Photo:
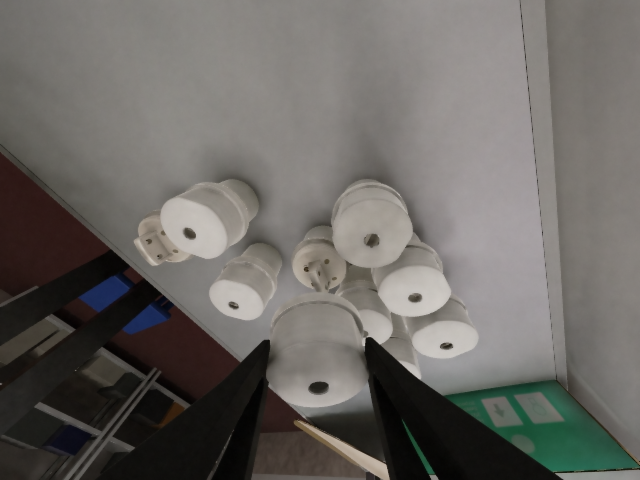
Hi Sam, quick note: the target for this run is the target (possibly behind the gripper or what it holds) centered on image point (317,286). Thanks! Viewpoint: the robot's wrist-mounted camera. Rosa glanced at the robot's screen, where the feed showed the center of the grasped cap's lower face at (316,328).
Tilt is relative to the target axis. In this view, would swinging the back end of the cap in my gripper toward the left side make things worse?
No

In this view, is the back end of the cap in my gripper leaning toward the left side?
No

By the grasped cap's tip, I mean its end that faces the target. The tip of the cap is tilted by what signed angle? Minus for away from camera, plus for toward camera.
-7°

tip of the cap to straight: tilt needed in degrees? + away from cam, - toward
-7°
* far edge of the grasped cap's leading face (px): (311,358)
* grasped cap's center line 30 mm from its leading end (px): (319,385)
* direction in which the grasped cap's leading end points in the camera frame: [-0.05, -0.41, 0.91]
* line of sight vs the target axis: 44 degrees
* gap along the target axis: 33.0 mm
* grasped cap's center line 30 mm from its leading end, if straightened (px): (306,388)
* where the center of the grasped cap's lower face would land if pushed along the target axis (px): (323,287)
